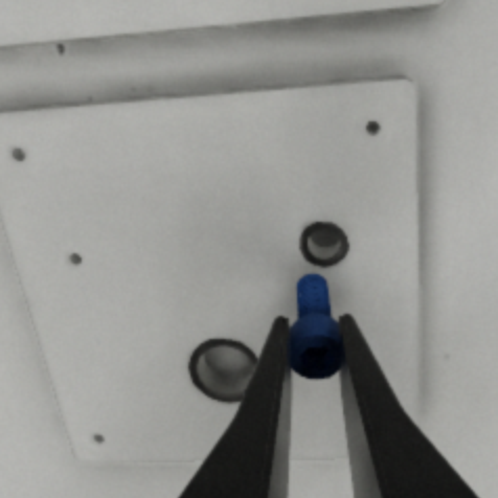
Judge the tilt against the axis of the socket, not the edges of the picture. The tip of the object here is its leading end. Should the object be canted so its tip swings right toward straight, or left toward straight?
Right

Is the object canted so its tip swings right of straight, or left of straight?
Left

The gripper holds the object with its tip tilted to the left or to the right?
The tip is tilted to the left.

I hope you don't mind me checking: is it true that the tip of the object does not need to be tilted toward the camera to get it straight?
Yes

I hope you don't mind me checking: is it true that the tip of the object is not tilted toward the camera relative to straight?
No

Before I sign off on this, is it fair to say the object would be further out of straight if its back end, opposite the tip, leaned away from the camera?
Yes

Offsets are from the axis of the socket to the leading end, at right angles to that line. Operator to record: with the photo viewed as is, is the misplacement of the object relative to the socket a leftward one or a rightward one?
Leftward

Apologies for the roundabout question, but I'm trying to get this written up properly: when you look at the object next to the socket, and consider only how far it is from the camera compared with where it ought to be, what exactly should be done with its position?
Move it closer to the camera

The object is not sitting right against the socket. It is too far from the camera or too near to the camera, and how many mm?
Too far from the camera, by 10 mm.

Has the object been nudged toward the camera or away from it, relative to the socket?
Away from it
